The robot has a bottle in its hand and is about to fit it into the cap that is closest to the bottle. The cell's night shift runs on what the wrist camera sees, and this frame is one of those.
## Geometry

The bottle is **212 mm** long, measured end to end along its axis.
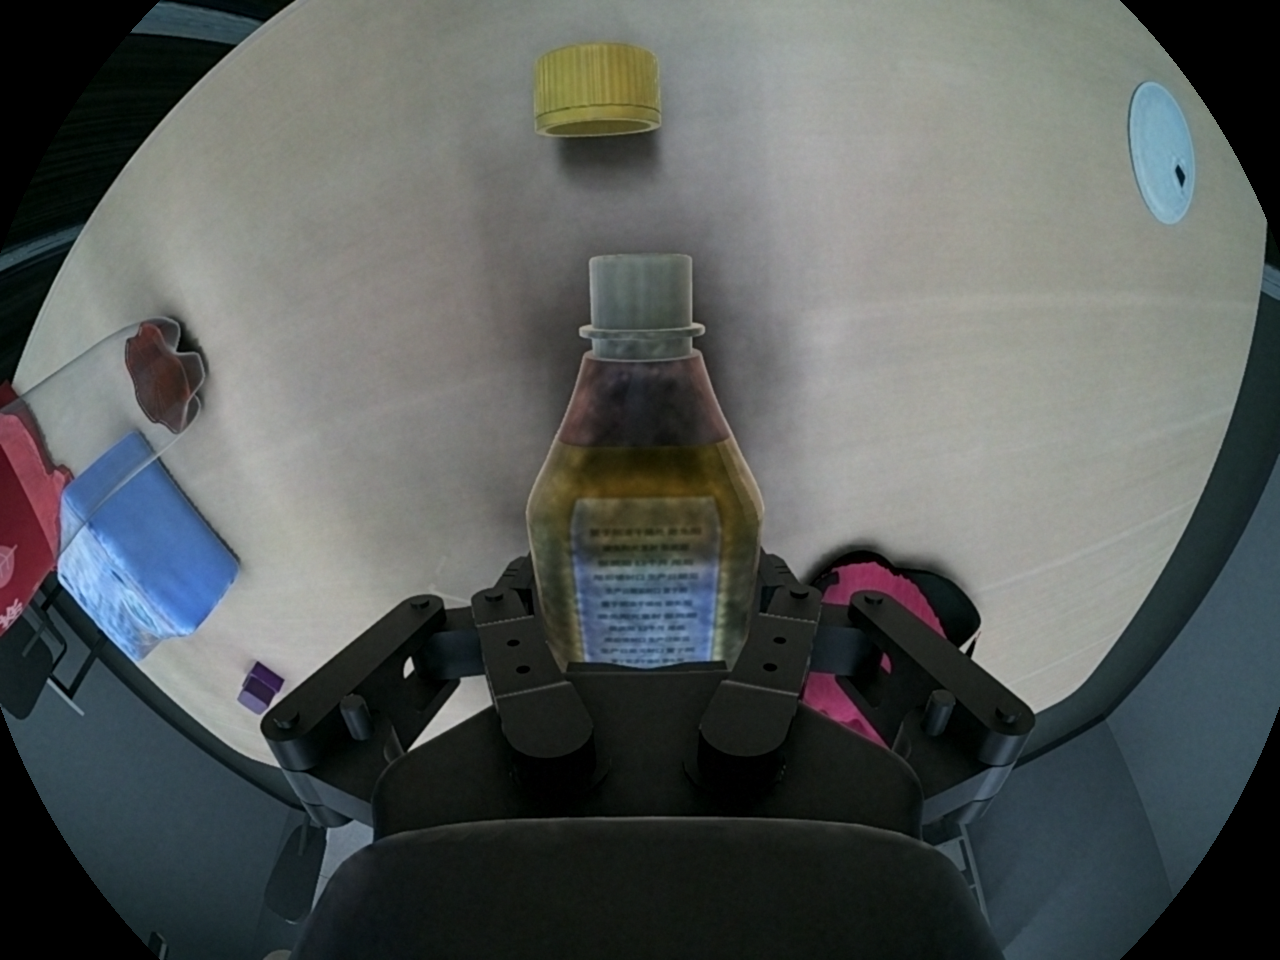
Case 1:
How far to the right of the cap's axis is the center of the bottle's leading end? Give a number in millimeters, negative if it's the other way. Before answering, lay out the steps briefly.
Leading end at (640, 256), cap at (598, 128)
Gap along the axis ≈ 34.2 mm
Pushed straight in, it lands at (636, 124)
Its miss has a component of 38.7 px to the right
Scale that way ≈ 4.18 px/mm
Offset = 38.7 / 4.18 = 9.3 mm
So: 9.3
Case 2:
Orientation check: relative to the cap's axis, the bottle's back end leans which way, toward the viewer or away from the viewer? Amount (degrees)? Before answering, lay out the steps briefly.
If it were straight, the bottle would be seen about 97° from end-on
It's seen about 87° from end-on
Its back end leans 97 - 87 = 10° toward the viewer, so its leading end points away from the viewer
So: 10° toward
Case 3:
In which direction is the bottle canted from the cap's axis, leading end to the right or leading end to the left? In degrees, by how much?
1° right
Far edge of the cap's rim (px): (600, 134)
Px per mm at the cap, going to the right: 4.1
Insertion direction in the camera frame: [-0.03, -0.82, -0.57]
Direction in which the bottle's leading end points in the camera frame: [-0.02, -0.91, -0.41]
